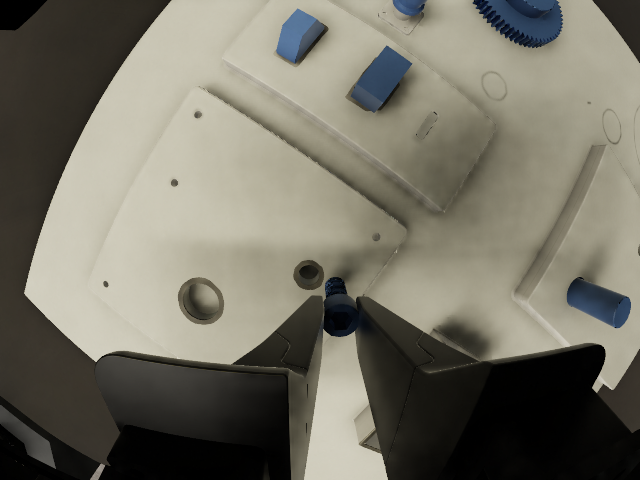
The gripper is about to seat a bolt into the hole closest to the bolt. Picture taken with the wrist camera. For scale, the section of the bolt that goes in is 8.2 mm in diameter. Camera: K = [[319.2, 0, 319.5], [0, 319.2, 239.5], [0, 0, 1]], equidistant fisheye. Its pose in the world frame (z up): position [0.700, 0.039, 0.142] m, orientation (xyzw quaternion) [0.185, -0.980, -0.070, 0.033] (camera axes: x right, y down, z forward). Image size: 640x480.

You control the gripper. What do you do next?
Tilt the bolt's rear end 8° to the near side, pivoting on its leading end. Shift the bolt 9.8 mm left and 4.9 mm to the near side. Then push it straight in.
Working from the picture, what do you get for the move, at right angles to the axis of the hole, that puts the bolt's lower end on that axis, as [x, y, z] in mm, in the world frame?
[11.0, 0.7, 0.0]
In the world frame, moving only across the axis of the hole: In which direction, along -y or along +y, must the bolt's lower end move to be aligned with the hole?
+y
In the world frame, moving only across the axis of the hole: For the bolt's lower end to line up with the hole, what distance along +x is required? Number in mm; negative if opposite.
11.0
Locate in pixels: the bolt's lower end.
[334, 285]
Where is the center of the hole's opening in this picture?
[308, 275]
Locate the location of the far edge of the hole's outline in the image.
[310, 285]
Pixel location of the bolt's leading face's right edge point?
[345, 283]
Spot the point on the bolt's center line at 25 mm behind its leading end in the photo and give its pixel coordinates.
[339, 316]
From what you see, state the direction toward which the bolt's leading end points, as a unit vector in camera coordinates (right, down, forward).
[-0.03, -0.28, 0.96]
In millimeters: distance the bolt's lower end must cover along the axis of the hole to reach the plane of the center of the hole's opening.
Unclear when looking along the axis: roughly 0 to 11 mm. A side view would settle it.
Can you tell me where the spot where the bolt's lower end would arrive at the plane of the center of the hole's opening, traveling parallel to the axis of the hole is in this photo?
[334, 282]
